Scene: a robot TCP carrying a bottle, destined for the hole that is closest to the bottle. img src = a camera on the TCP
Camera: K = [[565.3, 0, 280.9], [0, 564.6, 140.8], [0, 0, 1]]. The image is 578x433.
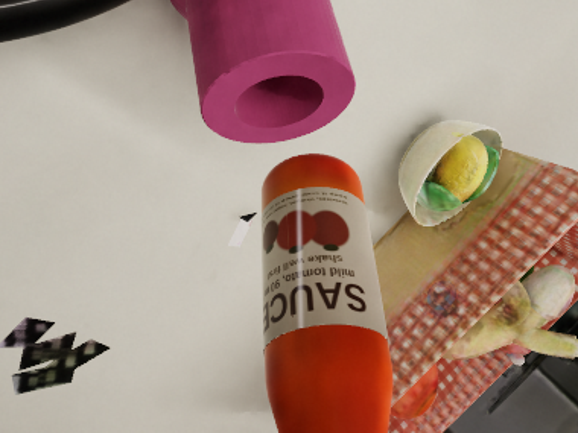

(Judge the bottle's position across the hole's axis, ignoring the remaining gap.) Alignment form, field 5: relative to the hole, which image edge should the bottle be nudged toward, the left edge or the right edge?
Left edge
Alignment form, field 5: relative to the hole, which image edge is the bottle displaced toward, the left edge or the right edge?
Right edge
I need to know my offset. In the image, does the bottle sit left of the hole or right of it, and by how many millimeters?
Right of it, 4.0 mm
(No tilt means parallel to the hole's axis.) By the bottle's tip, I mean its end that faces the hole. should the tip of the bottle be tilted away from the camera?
no
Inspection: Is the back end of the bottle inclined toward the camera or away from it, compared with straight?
The back end is inclined 13° toward the camera.
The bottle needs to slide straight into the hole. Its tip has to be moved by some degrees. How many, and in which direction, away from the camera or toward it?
13 degrees, toward the camera.
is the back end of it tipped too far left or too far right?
left
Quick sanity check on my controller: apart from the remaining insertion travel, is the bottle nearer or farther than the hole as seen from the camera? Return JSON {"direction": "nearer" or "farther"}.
{"direction": "nearer"}
